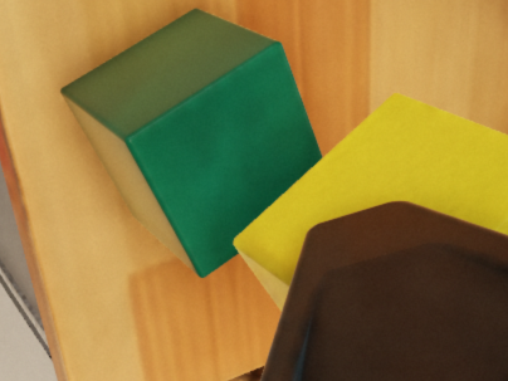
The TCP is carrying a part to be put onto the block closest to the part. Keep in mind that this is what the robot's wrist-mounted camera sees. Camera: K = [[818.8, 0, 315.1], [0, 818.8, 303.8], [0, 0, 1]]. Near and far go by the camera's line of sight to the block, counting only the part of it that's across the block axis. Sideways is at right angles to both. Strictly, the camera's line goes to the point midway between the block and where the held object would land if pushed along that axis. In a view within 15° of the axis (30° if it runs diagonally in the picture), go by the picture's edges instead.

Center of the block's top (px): (241, 166)
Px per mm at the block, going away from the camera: 5.1
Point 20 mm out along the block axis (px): (309, 210)
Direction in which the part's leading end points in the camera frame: [-0.58, -0.43, 0.69]
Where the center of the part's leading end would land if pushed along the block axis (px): (254, 173)

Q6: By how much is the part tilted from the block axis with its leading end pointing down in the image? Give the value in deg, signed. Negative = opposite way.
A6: 1

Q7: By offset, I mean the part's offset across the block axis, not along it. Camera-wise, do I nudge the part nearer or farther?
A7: nearer

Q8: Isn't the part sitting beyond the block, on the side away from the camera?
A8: Yes

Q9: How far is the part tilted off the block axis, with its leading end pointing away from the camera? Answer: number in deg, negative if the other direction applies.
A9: -1

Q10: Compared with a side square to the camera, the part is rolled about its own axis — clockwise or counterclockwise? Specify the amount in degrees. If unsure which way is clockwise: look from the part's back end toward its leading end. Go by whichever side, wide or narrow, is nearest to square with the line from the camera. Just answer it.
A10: 22° clockwise

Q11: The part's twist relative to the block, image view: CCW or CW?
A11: CCW
